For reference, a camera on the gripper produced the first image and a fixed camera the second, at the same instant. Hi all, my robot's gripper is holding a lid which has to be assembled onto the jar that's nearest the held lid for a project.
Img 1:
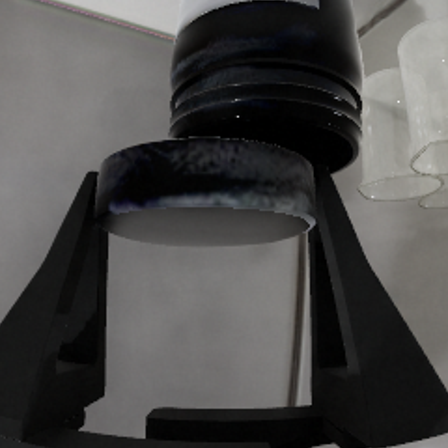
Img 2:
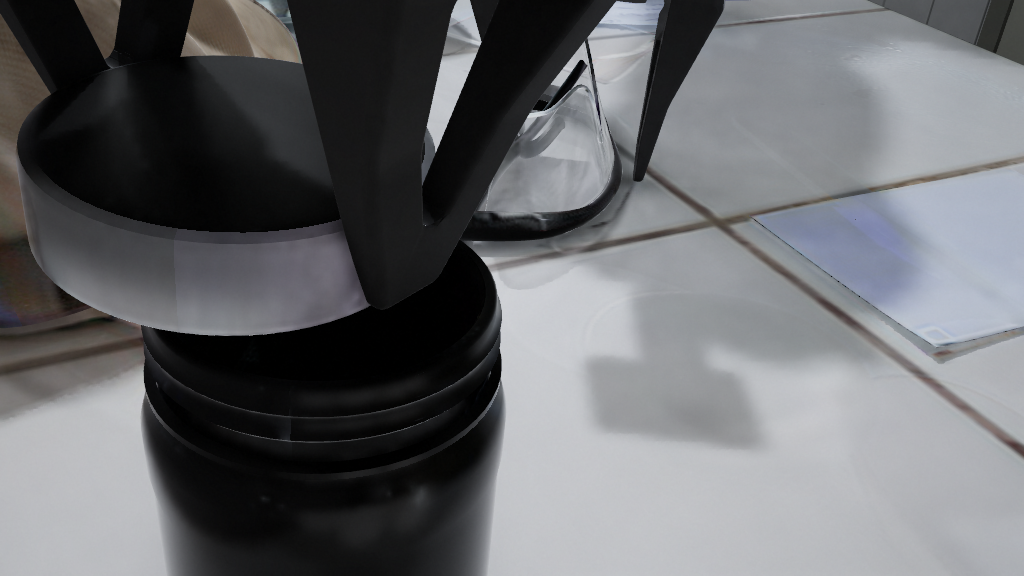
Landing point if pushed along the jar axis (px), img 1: (207, 158)
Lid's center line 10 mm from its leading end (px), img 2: (237, 168)
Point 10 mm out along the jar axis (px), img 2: (325, 231)

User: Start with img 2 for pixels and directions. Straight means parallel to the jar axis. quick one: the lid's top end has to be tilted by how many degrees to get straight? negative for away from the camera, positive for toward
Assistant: -3°

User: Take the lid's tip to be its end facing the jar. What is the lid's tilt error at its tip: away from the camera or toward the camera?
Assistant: The tip is off by 3° away from the camera.
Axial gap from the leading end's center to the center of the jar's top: 6.6 mm
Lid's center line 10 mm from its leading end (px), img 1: (205, 210)
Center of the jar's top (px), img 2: (326, 283)

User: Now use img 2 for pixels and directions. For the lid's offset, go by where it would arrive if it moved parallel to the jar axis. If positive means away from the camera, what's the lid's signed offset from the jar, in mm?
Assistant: +11.1 mm

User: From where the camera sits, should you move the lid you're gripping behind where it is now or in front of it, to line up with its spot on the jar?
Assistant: In front
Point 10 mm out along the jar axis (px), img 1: (263, 189)
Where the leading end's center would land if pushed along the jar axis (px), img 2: (240, 253)
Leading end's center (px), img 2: (238, 220)
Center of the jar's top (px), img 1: (265, 157)
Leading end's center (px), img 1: (205, 178)
